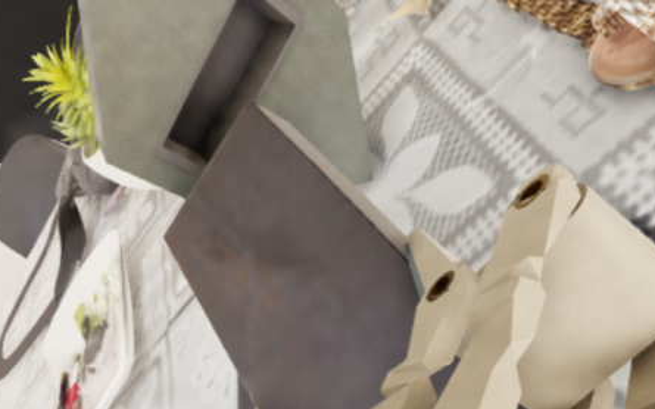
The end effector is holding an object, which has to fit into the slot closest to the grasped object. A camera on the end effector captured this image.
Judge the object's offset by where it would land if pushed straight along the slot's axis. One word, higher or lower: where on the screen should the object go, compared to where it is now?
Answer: higher

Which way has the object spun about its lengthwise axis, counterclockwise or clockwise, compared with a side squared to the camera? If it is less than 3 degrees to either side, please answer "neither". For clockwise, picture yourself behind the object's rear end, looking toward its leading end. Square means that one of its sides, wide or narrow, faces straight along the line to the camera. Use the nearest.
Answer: counterclockwise

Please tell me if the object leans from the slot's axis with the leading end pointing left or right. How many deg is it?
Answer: 6 degrees left

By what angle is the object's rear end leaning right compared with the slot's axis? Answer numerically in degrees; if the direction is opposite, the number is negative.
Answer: 6

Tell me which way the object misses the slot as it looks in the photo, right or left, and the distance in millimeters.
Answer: Left, 13.0 millimeters

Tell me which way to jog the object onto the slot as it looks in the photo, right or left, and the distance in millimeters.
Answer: Right, 13.0 millimeters

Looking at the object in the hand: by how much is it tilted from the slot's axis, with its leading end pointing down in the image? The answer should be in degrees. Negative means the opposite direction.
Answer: -15

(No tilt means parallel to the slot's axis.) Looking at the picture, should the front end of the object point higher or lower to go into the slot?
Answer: lower

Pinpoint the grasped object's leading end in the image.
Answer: (223, 180)

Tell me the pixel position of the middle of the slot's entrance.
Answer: (228, 86)

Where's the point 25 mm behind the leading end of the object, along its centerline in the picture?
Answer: (250, 217)

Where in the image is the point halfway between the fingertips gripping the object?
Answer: (354, 335)

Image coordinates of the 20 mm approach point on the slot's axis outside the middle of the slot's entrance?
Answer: (243, 96)

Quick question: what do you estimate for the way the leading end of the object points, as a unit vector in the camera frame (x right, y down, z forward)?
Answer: [-0.49, -0.68, 0.54]

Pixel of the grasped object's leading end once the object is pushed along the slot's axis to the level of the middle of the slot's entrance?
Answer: (205, 159)

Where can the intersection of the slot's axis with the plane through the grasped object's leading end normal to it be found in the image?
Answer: (250, 100)
